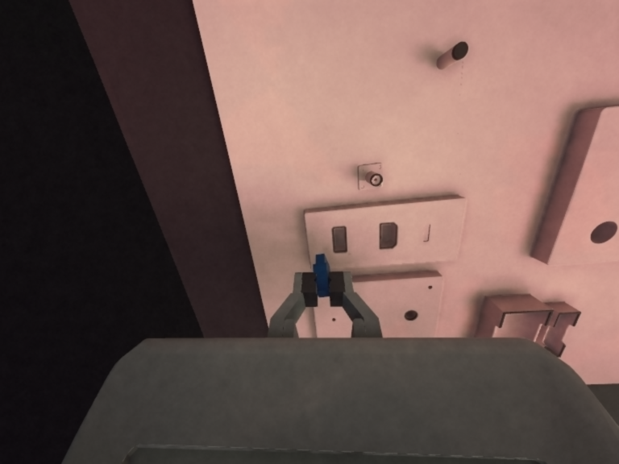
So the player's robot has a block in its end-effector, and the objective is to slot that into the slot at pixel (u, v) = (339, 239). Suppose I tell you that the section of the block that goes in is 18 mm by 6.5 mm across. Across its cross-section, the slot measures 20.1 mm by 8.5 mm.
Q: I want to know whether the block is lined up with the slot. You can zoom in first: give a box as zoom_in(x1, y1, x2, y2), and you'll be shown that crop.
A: zoom_in(270, 210, 380, 320)
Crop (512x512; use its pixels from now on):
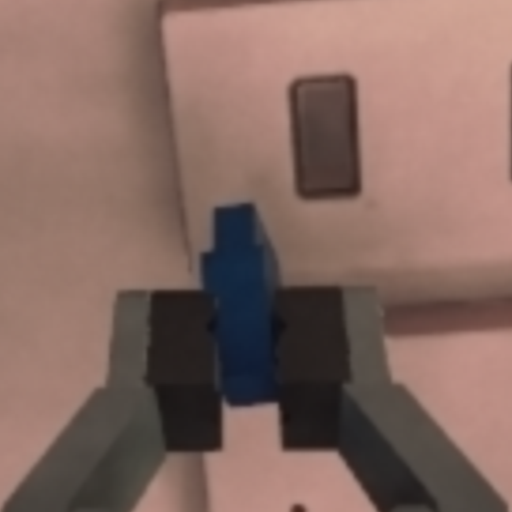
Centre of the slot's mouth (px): (326, 139)
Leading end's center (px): (247, 236)
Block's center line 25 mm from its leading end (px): (251, 385)
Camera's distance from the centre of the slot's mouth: 16.9 cm
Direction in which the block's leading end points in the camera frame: [0.02, -0.75, 0.66]
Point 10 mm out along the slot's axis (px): (332, 165)
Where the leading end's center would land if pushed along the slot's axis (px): (245, 192)
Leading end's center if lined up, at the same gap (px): (336, 179)
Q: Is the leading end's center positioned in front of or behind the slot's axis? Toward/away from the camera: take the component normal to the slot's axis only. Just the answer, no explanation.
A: Behind
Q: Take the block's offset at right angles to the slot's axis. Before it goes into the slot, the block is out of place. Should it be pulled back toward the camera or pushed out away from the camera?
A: Pulled back
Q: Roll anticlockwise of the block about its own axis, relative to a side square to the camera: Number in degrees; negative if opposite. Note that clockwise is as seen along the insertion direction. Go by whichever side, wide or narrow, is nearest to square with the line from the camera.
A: 13
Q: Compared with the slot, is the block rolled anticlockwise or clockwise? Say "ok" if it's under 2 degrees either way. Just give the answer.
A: Anticlockwise
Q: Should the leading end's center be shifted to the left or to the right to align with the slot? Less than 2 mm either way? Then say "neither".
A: Right
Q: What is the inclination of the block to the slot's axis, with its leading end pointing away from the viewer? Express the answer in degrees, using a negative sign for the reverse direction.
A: -26
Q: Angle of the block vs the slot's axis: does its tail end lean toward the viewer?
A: No
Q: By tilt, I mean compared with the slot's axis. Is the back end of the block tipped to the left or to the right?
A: left
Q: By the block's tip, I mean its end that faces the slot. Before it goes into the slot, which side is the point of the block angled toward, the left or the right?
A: It's angled toward the right.
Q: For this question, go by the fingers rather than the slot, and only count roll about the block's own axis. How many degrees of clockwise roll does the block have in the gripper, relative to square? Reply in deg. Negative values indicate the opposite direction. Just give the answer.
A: -12
